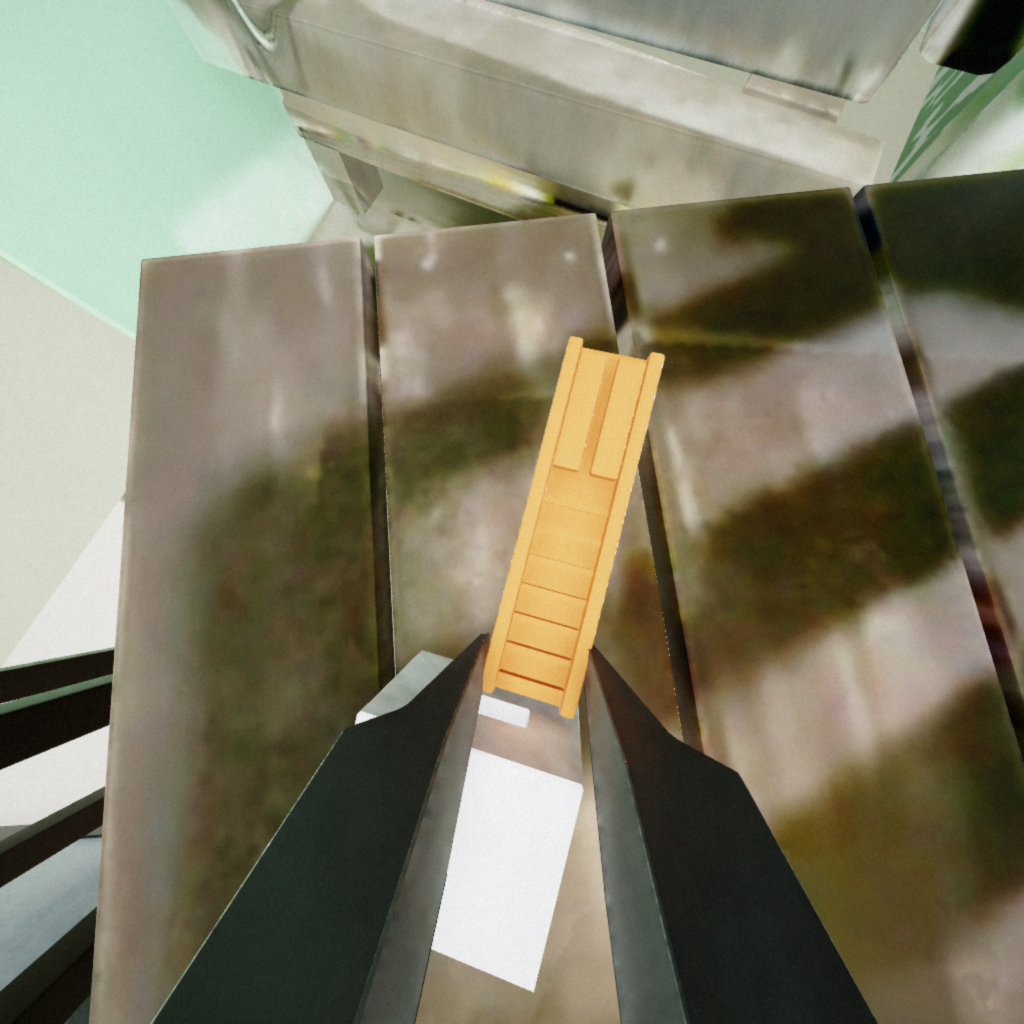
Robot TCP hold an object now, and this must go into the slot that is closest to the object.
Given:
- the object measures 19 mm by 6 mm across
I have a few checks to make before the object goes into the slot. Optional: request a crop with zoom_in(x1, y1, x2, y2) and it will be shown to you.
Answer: zoom_in(370, 330, 820, 780)
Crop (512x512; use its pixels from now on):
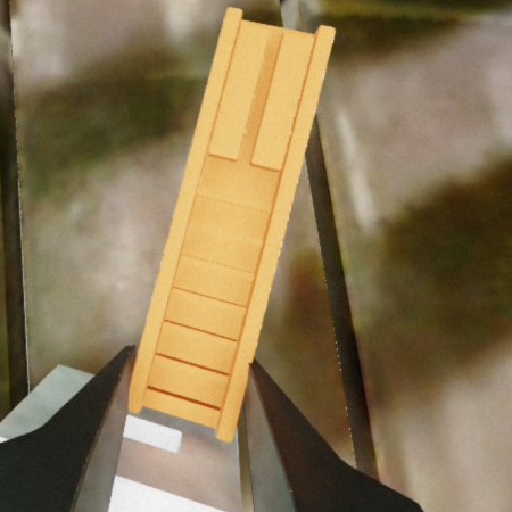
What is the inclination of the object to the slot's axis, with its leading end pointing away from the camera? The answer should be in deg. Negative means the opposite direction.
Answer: -4
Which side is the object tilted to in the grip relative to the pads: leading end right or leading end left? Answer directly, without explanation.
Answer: Left
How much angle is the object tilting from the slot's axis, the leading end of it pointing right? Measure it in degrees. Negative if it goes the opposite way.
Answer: -1
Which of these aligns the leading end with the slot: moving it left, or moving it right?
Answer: Left
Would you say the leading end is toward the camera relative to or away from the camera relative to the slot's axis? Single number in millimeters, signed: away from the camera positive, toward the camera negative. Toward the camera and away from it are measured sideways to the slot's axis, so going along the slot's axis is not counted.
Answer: -0.6
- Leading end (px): (177, 419)
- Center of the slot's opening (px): (127, 425)
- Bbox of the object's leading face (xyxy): [122, 396, 232, 445]
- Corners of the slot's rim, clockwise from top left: (81, 400), (182, 432), (178, 453), (68, 418)
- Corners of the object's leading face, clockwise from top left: (128, 396), (230, 428), (232, 445), (122, 410)
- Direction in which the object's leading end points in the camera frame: [-0.25, 0.97, -0.03]
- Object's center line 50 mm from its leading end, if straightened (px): (244, 137)
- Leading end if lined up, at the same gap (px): (131, 405)
